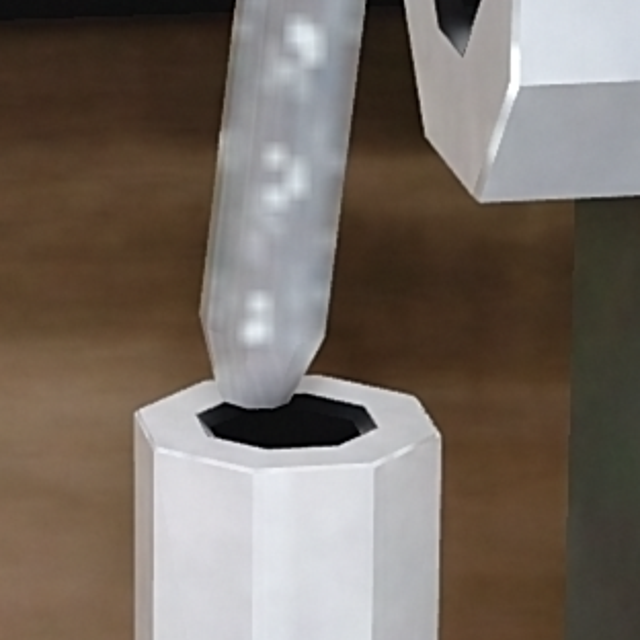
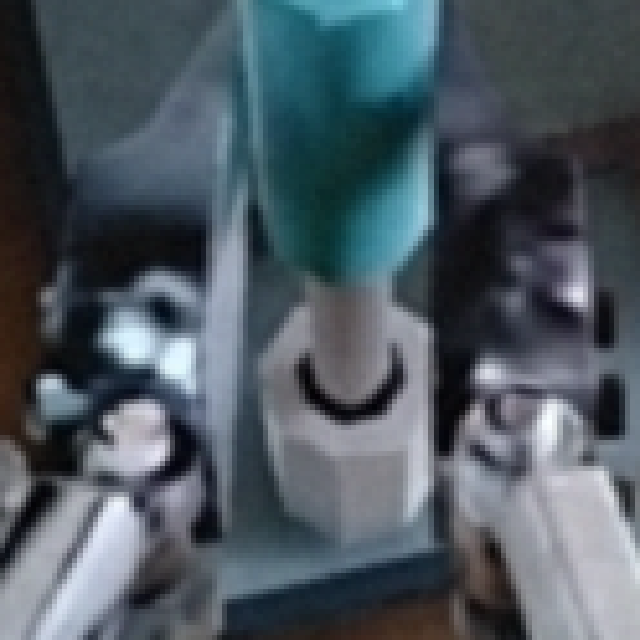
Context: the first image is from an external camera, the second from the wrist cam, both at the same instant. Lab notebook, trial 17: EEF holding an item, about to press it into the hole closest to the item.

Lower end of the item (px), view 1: (252, 399)
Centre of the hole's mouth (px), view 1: (286, 420)
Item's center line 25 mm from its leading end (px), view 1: (290, 83)
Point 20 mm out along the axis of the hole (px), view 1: (288, 167)
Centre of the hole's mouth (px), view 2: (351, 374)
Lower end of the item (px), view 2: (351, 388)
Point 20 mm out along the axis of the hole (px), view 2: (348, 311)
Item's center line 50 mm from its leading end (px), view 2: (343, 167)
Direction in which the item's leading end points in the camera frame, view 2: [0.03, 0.58, 0.81]
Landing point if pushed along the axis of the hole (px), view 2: (351, 393)
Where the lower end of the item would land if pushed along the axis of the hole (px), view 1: (252, 420)

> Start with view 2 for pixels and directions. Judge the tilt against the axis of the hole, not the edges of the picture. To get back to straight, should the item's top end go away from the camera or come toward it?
Toward

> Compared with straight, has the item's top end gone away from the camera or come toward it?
Away

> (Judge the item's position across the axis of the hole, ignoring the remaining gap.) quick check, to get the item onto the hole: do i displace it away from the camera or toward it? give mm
away from the camera, 2.6 mm

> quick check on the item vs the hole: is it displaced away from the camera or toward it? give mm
toward the camera, 2.6 mm

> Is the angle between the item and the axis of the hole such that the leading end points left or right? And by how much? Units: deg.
0 degrees
